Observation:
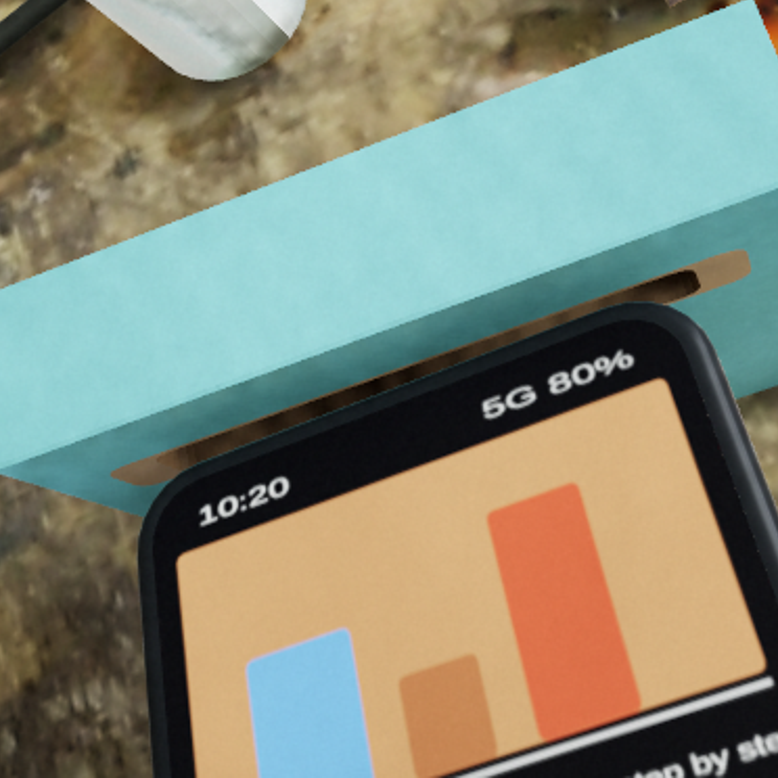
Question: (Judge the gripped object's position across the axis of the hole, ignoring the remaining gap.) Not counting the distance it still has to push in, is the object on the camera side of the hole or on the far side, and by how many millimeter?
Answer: On the camera side, 8 mm.
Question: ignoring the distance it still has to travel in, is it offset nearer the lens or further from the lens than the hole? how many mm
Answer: nearer the lens, 8 mm
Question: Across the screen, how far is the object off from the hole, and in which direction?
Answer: 3 mm to the left
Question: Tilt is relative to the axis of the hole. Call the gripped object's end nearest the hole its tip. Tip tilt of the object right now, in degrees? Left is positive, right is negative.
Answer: -2°
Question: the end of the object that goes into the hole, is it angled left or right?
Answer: right
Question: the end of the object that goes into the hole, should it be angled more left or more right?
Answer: left
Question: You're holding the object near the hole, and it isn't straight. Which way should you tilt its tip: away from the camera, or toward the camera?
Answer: toward
